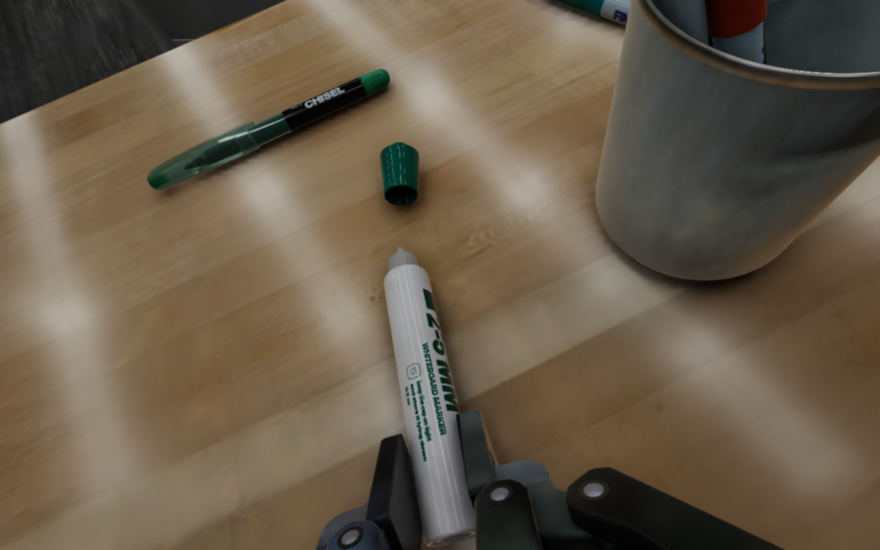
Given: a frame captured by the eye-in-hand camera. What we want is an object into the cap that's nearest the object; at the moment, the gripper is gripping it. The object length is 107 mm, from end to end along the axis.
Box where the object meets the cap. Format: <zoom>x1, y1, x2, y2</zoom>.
<zoom>330, 170, 550, 390</zoom>
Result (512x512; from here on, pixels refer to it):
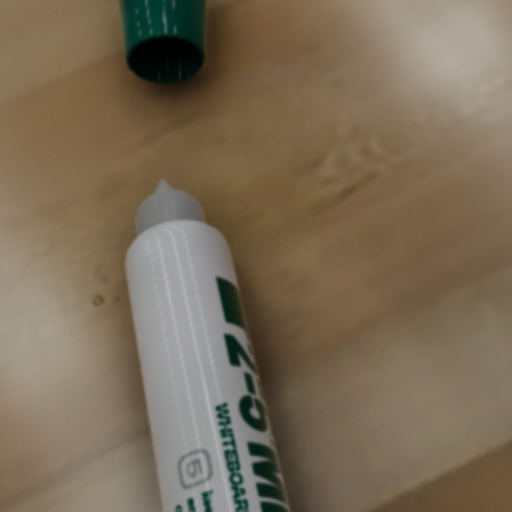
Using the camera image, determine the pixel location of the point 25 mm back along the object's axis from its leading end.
(185, 297)
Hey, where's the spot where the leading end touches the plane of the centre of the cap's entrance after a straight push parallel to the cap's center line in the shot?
(157, 62)
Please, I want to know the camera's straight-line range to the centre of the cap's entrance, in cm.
20.6 cm
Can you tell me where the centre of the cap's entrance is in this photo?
(165, 60)
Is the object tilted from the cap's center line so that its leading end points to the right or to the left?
Left
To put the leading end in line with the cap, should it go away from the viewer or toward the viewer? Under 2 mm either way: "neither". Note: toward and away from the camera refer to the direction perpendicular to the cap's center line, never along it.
neither
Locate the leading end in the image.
(162, 181)
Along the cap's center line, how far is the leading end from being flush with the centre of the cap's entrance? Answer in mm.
26.3 mm
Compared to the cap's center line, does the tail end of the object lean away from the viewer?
No
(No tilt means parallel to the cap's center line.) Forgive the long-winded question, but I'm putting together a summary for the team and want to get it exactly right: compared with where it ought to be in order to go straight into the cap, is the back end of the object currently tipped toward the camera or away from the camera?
Toward
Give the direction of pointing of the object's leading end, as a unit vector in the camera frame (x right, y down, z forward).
[-0.20, -0.79, 0.59]
